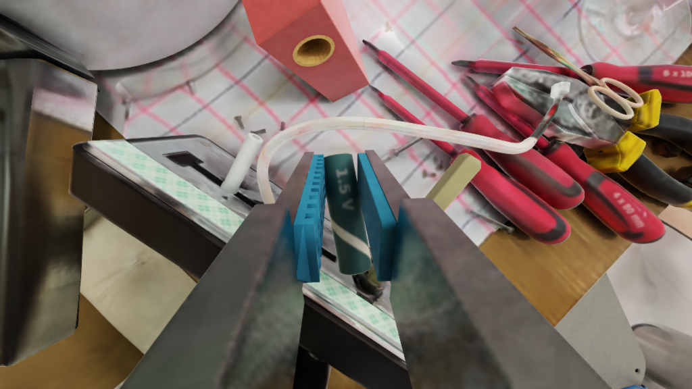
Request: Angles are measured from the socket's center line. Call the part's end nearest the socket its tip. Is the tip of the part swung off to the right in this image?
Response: Yes.
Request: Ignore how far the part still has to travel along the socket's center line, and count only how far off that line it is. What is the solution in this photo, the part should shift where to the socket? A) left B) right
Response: B
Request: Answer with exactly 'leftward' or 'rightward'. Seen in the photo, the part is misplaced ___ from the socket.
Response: leftward
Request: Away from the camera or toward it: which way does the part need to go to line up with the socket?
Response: away
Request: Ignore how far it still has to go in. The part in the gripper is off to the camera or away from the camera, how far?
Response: To the camera, 2.0 mm.
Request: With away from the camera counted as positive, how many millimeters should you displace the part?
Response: 2.0 mm
